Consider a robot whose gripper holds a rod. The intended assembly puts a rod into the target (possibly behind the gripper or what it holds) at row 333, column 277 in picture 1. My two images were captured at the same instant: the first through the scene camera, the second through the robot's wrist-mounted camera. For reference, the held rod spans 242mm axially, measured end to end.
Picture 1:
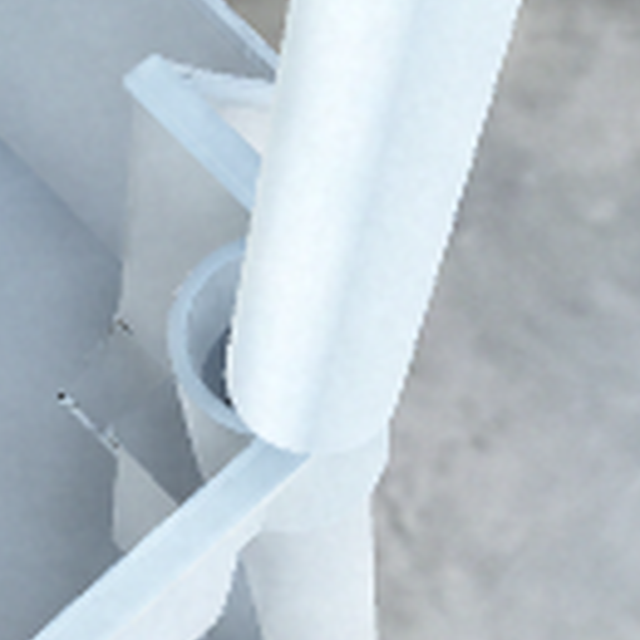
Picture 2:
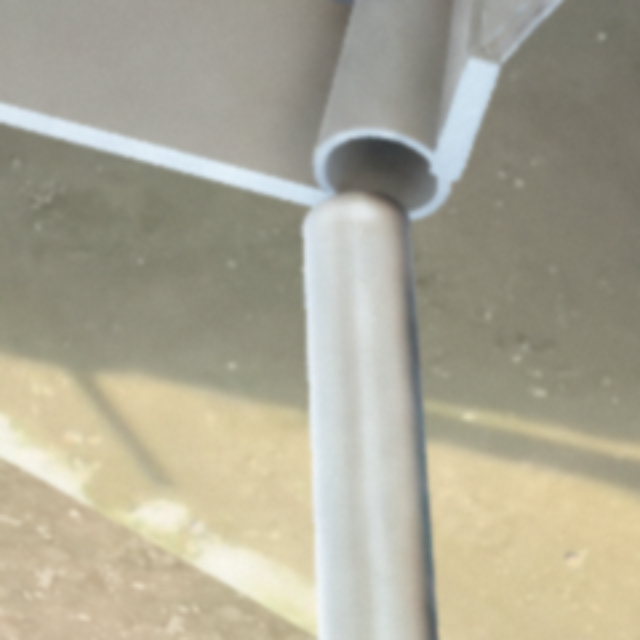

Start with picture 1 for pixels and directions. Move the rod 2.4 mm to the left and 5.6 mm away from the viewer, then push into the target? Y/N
No. Swing the rod's tail end 10° to the left and 10° toward the viewer, pivoting on its leading end. Then make that move, and guide it straight in.
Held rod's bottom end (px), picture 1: (312, 379)
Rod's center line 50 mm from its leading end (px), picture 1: (401, 13)
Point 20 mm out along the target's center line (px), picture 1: (264, 248)
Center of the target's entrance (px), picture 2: (380, 176)
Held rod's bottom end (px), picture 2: (356, 224)
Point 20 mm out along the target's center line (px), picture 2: (351, 297)
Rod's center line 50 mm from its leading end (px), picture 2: (374, 551)
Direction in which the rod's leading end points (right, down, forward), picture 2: [-0.02, -0.88, 0.48]
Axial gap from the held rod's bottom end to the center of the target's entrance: 3.9 mm
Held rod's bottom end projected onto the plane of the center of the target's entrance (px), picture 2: (362, 201)
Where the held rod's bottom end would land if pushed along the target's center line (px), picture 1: (314, 393)
